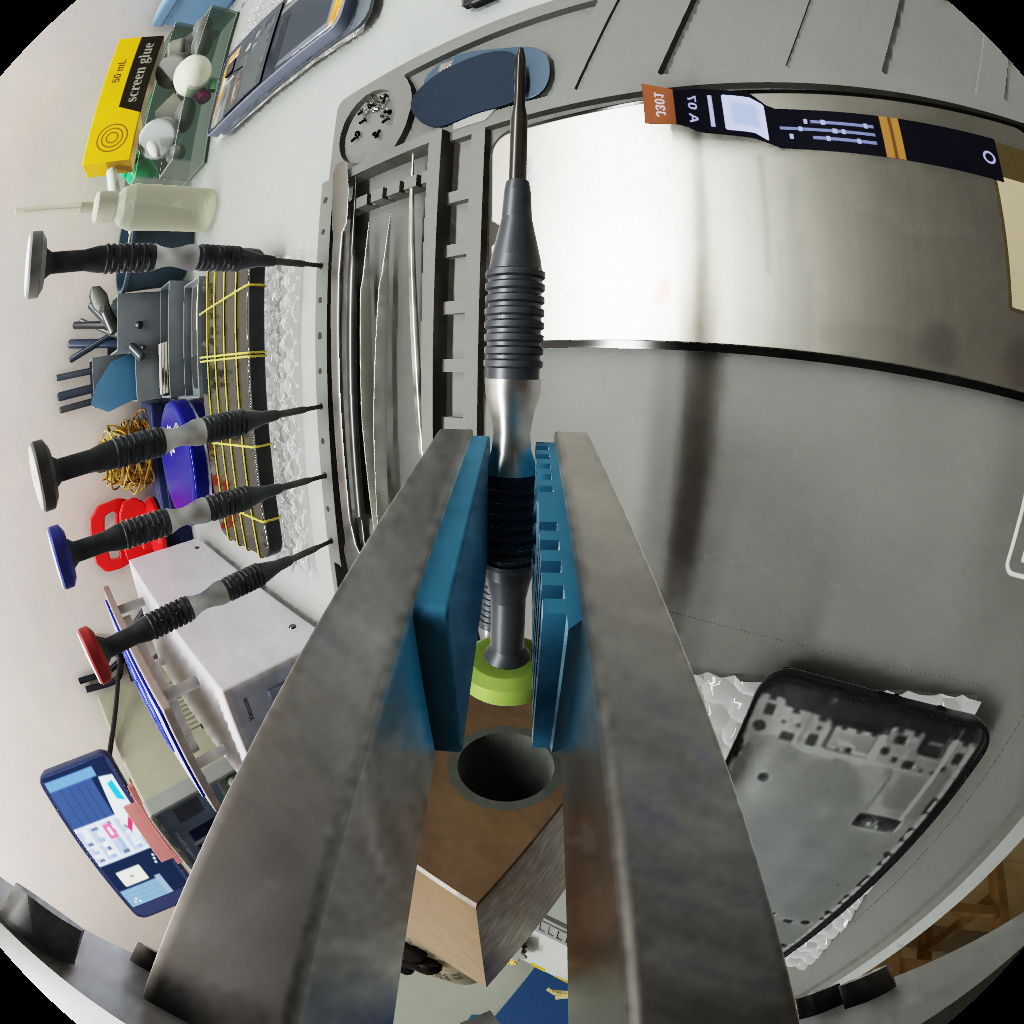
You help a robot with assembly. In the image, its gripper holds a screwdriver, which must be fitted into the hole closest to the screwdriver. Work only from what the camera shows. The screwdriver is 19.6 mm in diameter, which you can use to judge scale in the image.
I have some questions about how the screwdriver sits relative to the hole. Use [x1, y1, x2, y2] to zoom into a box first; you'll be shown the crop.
[180, 240, 780, 840]
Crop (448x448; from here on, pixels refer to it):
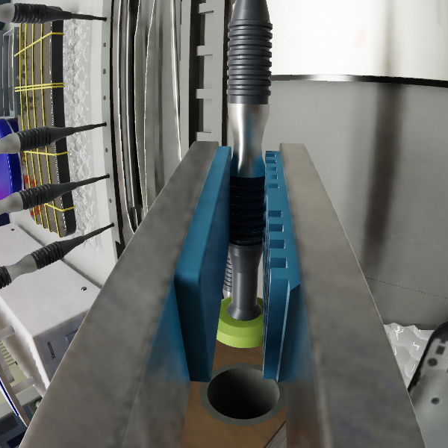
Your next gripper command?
Move the screwdriver 8.7 mm towards the camera. Then guide it straight in.
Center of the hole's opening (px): [243, 391]
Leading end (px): [243, 326]
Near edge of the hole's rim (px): [243, 419]
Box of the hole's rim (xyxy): [207, 367, 279, 419]
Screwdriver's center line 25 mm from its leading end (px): [245, 245]
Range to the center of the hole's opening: 10.4 cm
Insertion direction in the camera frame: [-0.01, 0.95, 0.30]
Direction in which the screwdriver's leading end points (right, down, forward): [-0.02, 0.95, 0.31]
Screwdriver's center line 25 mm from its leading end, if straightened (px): [244, 245]
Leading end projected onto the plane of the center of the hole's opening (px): [243, 371]
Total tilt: 1 degree
